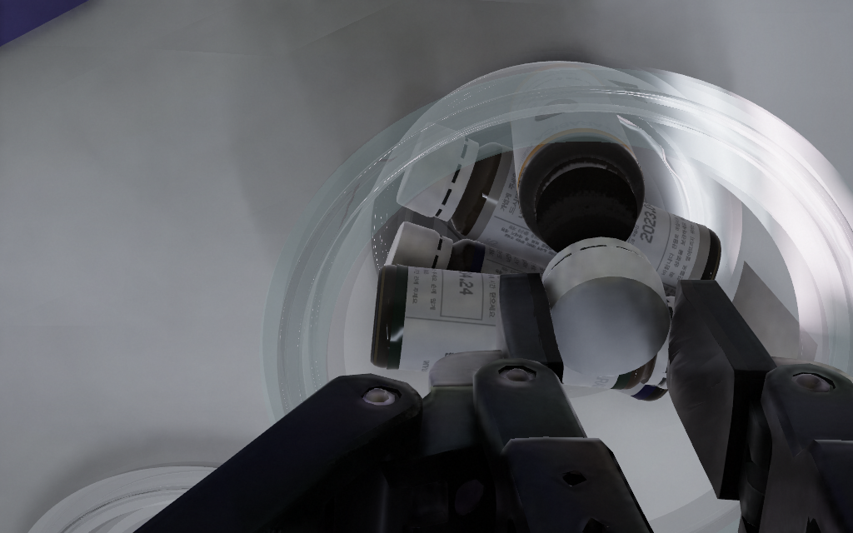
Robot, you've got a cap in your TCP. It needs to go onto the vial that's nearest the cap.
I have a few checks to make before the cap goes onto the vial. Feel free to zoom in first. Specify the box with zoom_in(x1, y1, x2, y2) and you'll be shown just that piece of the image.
zoom_in(440, 110, 750, 420)
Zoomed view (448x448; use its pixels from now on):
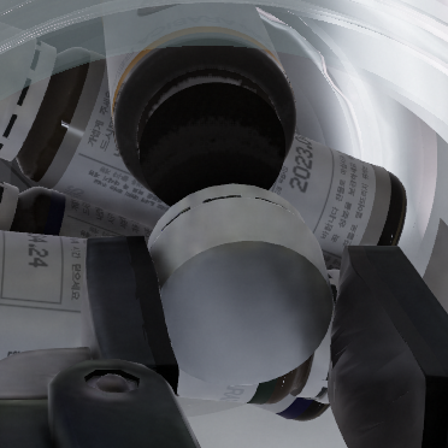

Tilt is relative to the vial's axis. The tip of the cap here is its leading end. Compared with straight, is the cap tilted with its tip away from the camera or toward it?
It's tilted with its tip toward the camera.

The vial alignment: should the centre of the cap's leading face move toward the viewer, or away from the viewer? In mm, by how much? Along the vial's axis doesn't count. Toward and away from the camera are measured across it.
12.0 mm toward

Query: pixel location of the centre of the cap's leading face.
(227, 254)

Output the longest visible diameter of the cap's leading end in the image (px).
166

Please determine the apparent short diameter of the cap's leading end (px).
136

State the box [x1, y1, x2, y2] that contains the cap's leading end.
[145, 183, 310, 321]

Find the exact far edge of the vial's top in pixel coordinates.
(228, 215)

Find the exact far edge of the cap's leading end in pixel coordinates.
(244, 319)

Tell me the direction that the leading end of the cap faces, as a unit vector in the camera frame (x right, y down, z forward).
[0.02, -0.52, 0.85]

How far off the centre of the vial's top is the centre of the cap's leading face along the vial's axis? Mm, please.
5.1 mm

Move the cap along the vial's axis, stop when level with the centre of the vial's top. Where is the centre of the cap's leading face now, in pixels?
(223, 236)

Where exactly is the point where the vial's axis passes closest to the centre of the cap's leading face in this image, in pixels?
(216, 167)

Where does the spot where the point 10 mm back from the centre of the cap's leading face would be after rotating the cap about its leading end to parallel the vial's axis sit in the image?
(236, 291)
